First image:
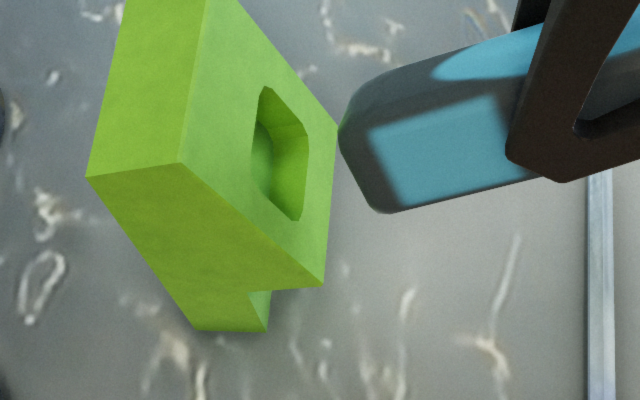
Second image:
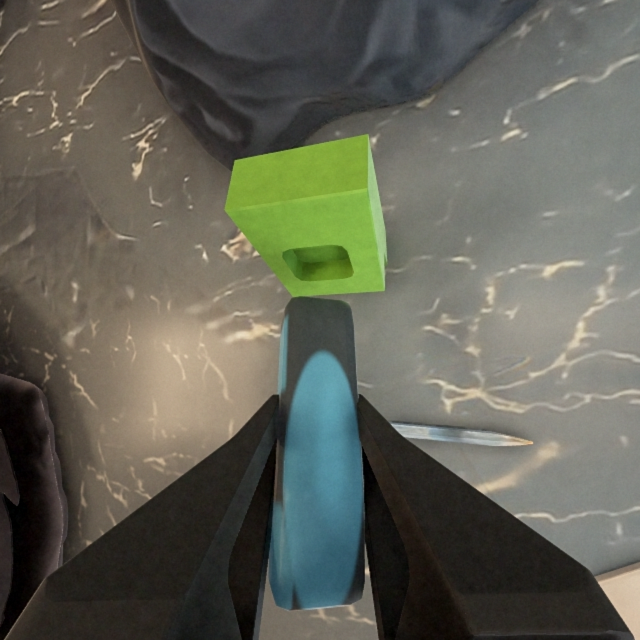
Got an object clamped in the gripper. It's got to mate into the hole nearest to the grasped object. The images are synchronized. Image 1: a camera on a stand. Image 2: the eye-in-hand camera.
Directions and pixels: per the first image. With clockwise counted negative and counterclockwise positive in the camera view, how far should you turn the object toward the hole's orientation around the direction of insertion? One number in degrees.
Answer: +27.1°

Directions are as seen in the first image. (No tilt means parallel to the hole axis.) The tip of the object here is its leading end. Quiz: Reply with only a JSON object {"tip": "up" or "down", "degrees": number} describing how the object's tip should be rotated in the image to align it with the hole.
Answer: {"tip": "up", "degrees": 6.6}

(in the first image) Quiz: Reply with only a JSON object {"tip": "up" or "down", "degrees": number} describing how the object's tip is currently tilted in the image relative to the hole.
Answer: {"tip": "down", "degrees": 6.6}

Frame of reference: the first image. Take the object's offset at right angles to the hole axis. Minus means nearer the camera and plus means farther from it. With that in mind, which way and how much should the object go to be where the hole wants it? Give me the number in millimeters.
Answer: -1.3 mm

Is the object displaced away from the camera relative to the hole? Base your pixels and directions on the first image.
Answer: Yes

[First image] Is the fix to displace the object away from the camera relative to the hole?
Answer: No

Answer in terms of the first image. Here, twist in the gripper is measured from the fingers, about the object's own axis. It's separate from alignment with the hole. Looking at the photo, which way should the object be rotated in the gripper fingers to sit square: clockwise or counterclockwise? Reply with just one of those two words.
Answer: counterclockwise

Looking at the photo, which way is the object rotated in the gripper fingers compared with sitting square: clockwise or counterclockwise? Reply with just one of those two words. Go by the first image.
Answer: clockwise

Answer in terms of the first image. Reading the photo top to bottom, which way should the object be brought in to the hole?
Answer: Toward the top
